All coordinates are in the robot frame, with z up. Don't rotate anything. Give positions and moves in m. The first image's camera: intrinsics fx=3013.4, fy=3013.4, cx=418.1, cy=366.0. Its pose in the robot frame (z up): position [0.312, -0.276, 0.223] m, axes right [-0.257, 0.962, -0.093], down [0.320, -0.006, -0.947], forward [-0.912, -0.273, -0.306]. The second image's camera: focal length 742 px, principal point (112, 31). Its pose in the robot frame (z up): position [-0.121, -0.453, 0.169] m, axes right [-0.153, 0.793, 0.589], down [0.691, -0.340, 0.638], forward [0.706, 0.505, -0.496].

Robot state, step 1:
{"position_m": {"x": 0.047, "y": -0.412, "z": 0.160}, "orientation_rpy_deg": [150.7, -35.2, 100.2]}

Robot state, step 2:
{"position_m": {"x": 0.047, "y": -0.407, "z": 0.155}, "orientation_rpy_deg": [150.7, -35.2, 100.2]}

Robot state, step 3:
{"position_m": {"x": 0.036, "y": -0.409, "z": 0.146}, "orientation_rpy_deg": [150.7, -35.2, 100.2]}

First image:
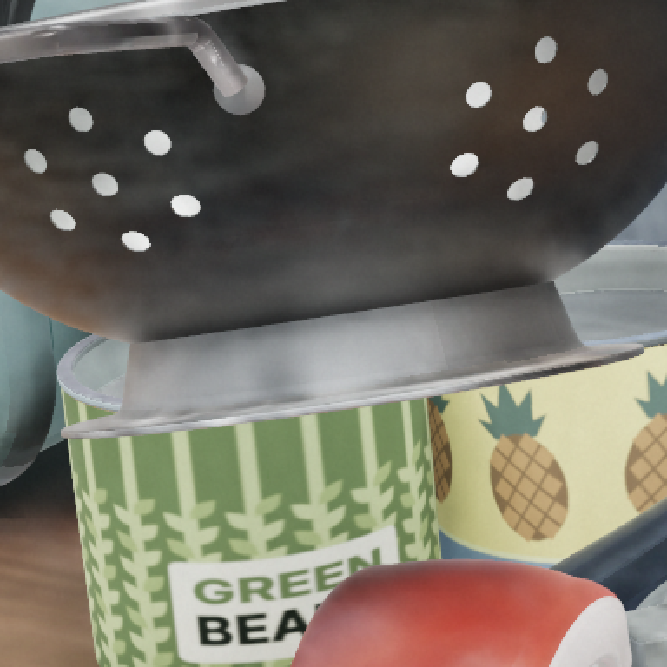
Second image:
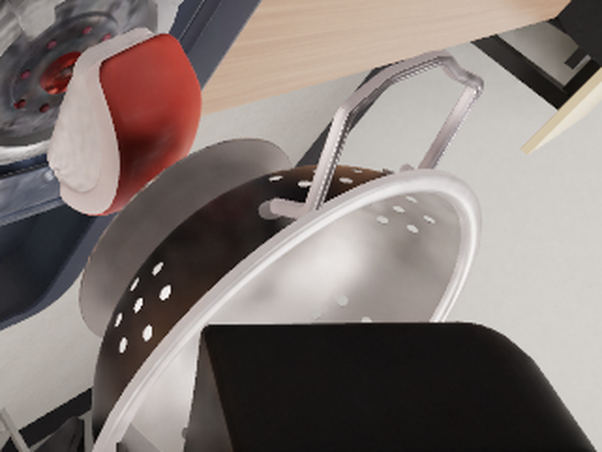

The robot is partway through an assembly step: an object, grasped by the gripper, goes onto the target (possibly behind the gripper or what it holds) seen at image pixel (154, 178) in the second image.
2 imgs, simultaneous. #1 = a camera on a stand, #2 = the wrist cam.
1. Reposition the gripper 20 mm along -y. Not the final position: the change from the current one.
{"x": 0.000, "y": -0.020, "z": 0.000}
